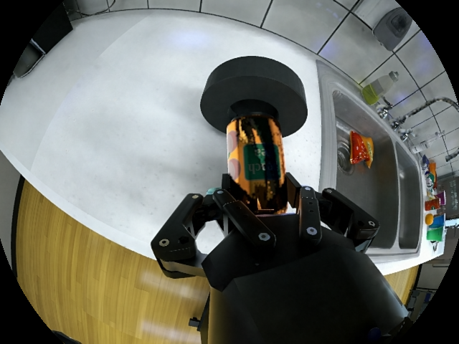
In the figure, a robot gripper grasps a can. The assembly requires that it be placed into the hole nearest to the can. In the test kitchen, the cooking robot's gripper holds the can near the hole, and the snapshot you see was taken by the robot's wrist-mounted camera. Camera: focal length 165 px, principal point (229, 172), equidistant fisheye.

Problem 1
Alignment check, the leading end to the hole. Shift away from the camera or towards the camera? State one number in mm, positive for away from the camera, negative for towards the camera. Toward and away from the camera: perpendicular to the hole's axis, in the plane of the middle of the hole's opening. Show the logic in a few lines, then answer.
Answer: Leading end at (252, 122), hole at (253, 116)
Gap along the axis ≈ 10.4 mm
Pushed straight in, it lands at (253, 114)
Its miss has a component of 1.4 px towards the camera
Scale that way ≈ 0.51 px/mm
Offset = 1.4 / 0.51 = 2.7 mm
Answer: 2.7

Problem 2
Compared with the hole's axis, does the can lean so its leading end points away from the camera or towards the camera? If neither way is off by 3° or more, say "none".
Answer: towards

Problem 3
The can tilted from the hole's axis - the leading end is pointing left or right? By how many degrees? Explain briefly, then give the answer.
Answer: Leading end at (252, 122)
50 mm back along its center line: (256, 167)
If it were straight, that would be at (248, 165)
The difference has a component of 8.3 px right
At about 1.01 px/mm, that's 8.3 / 1.01 = 8.2 mm
Its tail end leans asin(8.2 / 50) = 9° that way, so its leading end points left
Answer: left, 9°
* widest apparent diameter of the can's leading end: 45 px
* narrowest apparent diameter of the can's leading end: 19 px
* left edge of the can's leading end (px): (230, 123)
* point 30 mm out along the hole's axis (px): (251, 138)
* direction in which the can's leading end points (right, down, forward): [-0.04, -0.99, 0.16]
